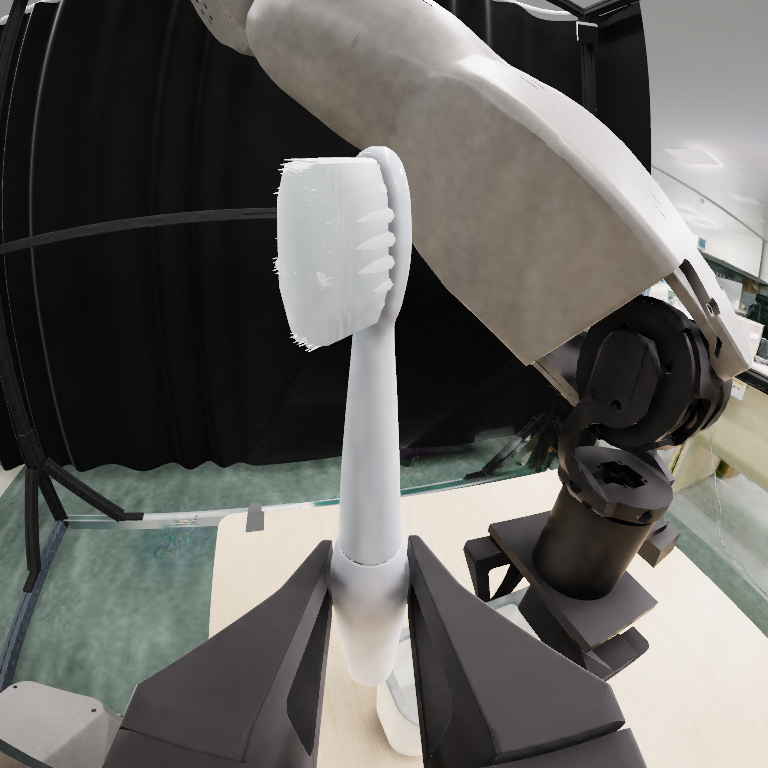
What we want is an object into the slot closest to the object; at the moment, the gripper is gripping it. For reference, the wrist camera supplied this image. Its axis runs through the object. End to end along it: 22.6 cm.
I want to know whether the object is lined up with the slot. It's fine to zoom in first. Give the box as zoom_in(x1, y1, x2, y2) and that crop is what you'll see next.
zoom_in(260, 470, 550, 760)
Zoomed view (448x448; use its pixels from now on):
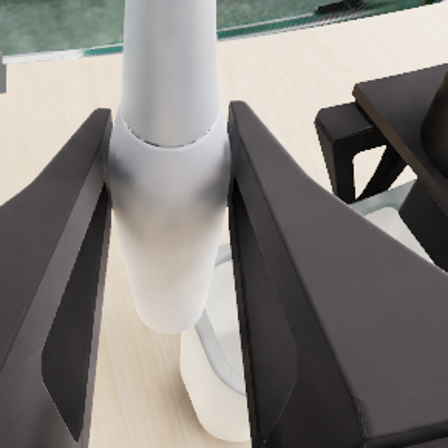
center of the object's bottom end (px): (169, 304)
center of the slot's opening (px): (248, 319)
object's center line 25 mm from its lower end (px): (169, 289)
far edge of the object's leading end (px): (176, 275)
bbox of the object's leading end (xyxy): [136, 274, 203, 334]
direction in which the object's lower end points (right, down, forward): [-0.03, 0.82, 0.57]
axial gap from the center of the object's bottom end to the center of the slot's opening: 2.32 cm
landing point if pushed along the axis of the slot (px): (168, 326)
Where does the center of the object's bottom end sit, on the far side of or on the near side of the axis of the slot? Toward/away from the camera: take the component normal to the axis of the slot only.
near side
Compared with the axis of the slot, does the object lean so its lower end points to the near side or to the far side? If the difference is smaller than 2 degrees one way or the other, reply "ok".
far side
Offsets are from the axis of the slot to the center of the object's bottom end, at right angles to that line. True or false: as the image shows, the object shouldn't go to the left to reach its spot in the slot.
True
